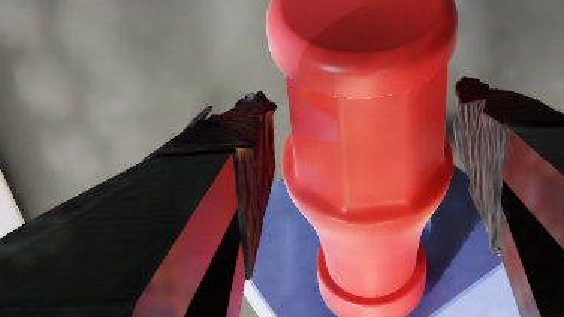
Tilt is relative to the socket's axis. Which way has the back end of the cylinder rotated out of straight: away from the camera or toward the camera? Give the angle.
Toward the camera, 13.2°
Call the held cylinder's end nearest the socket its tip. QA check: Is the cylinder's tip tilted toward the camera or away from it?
The tip is tilted 13.2° away from the camera.
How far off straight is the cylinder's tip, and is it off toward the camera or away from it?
13.2°, away from the camera
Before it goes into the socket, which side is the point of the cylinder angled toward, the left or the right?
It's angled toward the left.
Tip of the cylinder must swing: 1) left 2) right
2
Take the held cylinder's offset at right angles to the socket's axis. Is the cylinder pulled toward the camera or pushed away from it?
pulled
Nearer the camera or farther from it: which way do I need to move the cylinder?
Farther from it.
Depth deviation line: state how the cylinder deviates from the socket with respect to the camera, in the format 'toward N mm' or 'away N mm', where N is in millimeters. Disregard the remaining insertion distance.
toward 18.3 mm
